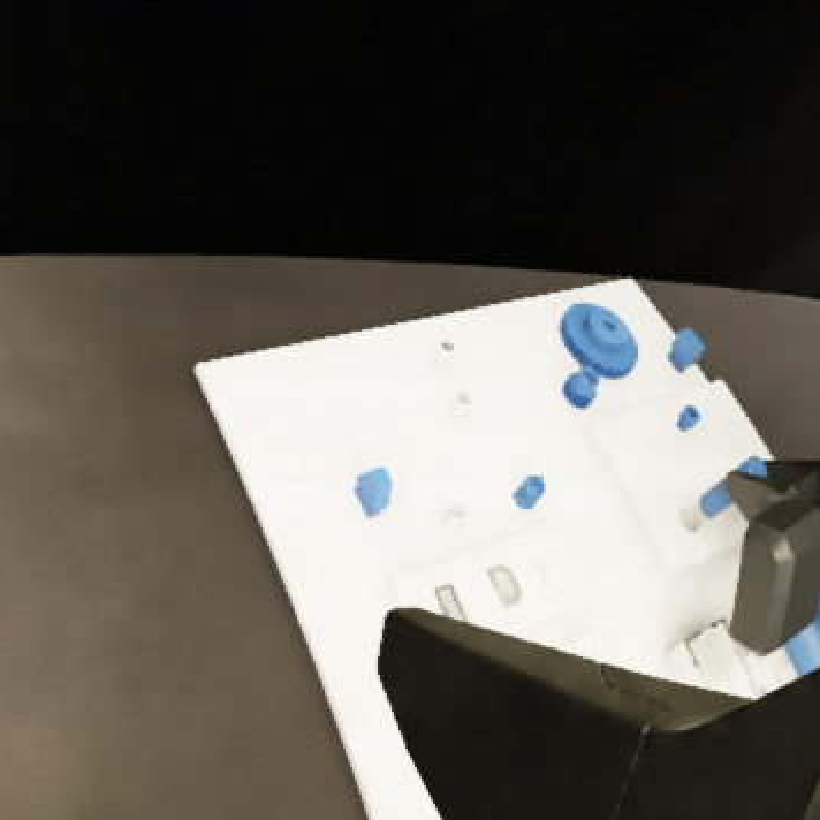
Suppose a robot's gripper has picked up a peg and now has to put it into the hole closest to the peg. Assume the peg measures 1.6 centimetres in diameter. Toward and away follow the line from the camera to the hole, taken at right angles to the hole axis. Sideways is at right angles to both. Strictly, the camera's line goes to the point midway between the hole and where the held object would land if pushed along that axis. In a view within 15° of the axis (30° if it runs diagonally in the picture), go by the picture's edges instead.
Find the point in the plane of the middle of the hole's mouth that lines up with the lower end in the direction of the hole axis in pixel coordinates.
[690, 523]

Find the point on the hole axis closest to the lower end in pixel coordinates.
[706, 502]

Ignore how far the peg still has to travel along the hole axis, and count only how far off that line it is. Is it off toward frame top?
No

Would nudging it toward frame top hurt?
No

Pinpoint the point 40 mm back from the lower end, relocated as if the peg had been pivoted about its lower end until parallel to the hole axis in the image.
[746, 466]

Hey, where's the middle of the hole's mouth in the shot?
[689, 519]

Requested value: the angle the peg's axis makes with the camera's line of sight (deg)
47°

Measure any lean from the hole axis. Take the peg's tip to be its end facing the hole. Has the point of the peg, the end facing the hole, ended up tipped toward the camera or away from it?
Away from it

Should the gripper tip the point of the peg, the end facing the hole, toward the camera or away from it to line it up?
Toward the camera

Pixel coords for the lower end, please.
[708, 505]

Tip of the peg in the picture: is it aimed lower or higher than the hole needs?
higher

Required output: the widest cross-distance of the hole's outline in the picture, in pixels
27 px

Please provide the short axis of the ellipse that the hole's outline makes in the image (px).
17 px

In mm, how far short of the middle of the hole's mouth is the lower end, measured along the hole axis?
19.5 mm
